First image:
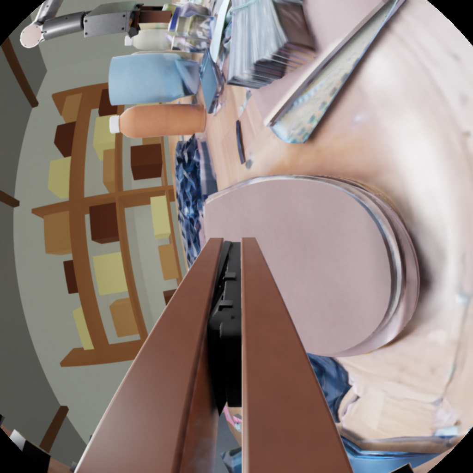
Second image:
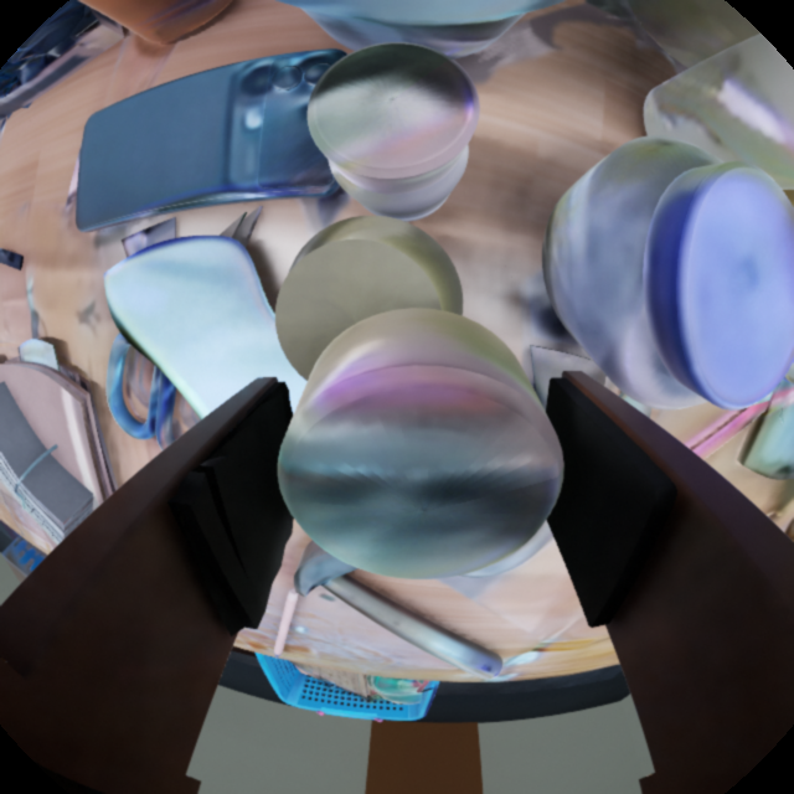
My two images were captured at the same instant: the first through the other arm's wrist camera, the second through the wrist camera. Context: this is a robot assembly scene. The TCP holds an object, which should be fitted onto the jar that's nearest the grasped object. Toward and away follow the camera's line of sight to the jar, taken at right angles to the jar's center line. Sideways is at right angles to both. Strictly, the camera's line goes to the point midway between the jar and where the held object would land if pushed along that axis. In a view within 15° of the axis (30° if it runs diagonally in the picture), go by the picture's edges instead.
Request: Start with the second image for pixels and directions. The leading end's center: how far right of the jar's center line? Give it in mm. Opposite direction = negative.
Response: 17.8
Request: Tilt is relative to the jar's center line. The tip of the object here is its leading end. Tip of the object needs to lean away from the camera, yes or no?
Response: Yes
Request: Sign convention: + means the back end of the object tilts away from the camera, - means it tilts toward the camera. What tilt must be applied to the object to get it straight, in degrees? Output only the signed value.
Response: -9.5
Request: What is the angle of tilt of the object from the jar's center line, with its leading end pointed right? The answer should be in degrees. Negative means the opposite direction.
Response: -2.5
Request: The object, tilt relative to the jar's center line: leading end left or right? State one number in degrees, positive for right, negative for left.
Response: -2.5
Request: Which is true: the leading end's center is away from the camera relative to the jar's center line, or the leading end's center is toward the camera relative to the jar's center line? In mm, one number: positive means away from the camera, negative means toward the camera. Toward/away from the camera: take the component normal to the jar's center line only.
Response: 14.7
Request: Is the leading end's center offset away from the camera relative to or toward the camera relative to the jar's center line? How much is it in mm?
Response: Away, 14.7 mm
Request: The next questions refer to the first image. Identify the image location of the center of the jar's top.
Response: (177, 24)
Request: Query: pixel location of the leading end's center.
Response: (172, 14)
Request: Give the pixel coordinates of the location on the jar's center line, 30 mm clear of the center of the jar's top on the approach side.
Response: (162, 23)
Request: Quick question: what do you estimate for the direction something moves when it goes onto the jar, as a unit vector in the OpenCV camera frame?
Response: [0.91, -0.15, 0.38]
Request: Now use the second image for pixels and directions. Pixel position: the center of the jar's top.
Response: (356, 322)
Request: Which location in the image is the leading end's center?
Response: (419, 424)
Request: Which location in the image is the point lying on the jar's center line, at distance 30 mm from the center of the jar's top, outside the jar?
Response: (325, 359)
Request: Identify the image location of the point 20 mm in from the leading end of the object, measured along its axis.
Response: (421, 498)
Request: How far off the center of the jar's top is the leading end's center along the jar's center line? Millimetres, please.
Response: 13.5 mm
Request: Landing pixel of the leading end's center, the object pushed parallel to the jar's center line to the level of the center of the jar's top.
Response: (418, 399)
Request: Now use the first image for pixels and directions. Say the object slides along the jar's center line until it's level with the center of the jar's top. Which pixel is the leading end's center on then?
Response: (178, 15)
